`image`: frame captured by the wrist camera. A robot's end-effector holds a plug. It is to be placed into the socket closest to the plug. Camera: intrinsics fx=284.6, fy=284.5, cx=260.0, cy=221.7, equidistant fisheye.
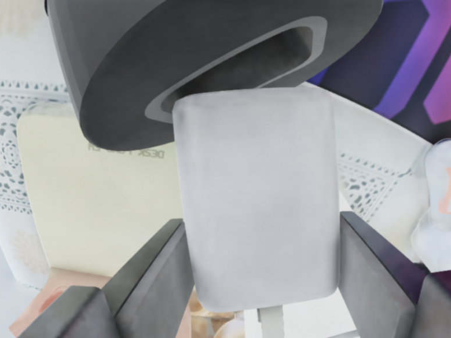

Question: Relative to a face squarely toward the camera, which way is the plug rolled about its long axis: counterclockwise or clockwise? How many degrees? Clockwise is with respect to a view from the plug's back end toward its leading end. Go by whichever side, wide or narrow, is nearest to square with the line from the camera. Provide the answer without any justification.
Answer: clockwise, 6°

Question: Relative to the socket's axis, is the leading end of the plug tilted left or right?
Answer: right

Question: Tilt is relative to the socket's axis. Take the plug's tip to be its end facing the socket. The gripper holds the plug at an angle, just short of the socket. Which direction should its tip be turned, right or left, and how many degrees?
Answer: Left, 22 degrees

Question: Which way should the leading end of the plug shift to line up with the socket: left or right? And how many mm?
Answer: right, 0.3 mm

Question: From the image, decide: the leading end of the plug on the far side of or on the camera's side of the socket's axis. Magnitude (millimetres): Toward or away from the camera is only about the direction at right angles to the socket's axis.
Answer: camera's side, 3.3 mm

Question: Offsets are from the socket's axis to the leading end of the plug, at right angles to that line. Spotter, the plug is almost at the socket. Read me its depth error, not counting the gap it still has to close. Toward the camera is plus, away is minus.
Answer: +3.3 mm

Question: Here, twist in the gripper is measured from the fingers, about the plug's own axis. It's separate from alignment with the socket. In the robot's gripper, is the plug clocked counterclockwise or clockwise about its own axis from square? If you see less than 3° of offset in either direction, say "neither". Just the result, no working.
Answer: clockwise

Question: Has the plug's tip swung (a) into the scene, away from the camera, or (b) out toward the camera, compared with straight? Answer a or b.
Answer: b

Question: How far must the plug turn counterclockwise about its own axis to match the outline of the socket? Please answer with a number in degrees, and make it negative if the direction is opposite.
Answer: 15

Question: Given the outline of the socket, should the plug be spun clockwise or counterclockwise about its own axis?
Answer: counterclockwise
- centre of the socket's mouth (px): x=241, y=77
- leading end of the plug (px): x=250, y=97
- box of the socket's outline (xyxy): [149, 18, 313, 121]
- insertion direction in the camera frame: [-0.44, -0.89, -0.14]
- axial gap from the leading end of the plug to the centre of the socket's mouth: 7.6 mm
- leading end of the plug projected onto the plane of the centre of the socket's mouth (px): x=238, y=74
